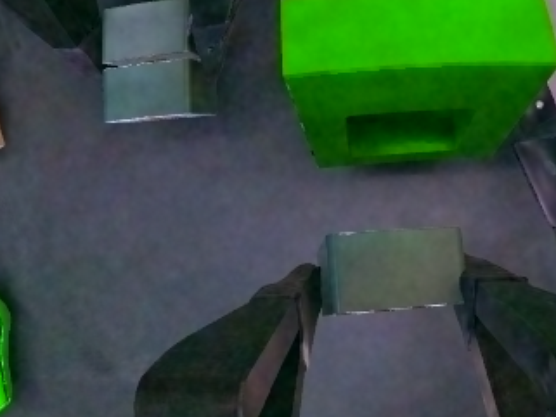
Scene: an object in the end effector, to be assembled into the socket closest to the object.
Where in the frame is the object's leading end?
(382, 239)
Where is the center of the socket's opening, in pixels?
(407, 134)
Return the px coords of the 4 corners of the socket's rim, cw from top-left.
(343, 116), (477, 108), (456, 150), (349, 157)
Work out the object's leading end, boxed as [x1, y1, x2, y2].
[315, 224, 463, 252]
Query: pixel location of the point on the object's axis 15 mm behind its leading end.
(387, 289)
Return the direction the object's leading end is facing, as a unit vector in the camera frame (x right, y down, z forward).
[-0.09, -0.99, 0.08]
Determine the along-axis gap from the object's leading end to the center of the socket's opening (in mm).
33.5
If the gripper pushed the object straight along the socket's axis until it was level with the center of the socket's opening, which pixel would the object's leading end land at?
(372, 134)
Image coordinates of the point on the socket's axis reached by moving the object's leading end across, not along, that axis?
(418, 238)
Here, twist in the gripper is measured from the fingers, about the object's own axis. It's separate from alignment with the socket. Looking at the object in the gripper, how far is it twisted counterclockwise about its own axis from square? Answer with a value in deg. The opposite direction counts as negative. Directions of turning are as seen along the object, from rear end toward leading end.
-10
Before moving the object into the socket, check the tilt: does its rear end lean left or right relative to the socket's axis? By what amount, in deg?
1° right
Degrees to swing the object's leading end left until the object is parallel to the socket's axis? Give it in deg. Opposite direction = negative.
-1
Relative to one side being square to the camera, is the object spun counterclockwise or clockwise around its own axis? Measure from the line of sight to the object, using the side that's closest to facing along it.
clockwise
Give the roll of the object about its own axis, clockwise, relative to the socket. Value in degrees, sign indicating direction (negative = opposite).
+11
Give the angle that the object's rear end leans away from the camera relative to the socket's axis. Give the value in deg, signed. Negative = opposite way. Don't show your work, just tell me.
0
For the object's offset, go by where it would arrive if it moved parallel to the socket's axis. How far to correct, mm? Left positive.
-10.7 mm
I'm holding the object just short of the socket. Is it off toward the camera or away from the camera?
It's off toward the camera.
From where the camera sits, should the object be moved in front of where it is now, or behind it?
behind
